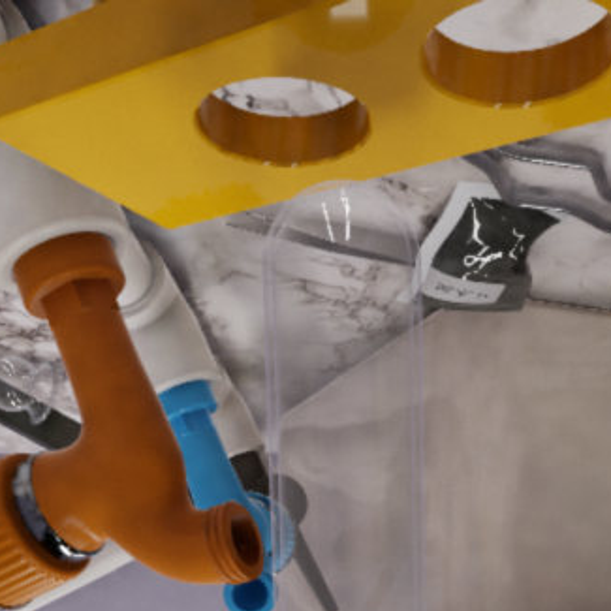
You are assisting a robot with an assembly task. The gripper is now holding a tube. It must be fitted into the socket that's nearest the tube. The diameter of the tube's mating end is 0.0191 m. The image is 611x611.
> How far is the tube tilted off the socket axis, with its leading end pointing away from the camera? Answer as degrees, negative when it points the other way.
-10.5
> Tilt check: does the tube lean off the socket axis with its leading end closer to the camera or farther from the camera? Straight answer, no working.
Closer
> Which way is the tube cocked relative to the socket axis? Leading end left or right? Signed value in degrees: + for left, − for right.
1.8
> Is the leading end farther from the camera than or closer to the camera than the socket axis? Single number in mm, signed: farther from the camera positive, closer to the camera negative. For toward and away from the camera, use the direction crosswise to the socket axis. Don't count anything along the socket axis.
-5.3
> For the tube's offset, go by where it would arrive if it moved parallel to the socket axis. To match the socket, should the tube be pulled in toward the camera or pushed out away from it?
Pushed out
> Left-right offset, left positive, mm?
-7.1 mm
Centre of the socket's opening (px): [283, 125]
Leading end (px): [340, 182]
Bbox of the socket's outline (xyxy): [196, 78, 368, 164]
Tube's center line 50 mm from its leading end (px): [349, 588]
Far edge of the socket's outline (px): [285, 165]
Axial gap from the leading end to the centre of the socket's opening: 9.6 mm
